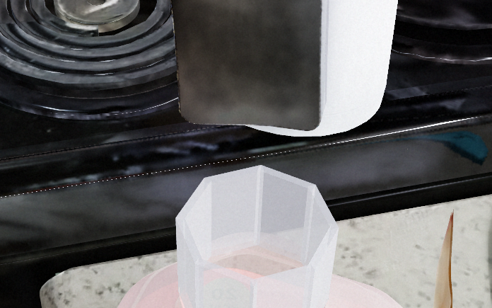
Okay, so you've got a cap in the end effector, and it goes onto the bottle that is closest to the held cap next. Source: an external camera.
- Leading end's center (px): (286, 79)
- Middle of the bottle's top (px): (257, 222)
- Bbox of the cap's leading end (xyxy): [189, 28, 382, 138]
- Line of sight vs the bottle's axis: 42°
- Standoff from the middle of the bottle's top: 16.9 mm
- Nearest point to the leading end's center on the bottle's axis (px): (261, 150)
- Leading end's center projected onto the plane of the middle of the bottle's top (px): (281, 153)

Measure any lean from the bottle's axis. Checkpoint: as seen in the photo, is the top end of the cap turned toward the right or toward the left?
right

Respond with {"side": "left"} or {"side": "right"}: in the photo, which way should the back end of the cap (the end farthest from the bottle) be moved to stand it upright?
{"side": "left"}

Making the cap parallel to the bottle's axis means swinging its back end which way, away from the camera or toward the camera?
Toward

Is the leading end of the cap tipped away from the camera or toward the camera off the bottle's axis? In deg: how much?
Toward, 8°

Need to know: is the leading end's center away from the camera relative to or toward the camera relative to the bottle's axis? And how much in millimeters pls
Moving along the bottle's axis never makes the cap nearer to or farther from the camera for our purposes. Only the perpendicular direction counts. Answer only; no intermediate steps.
Away, 17.2 mm
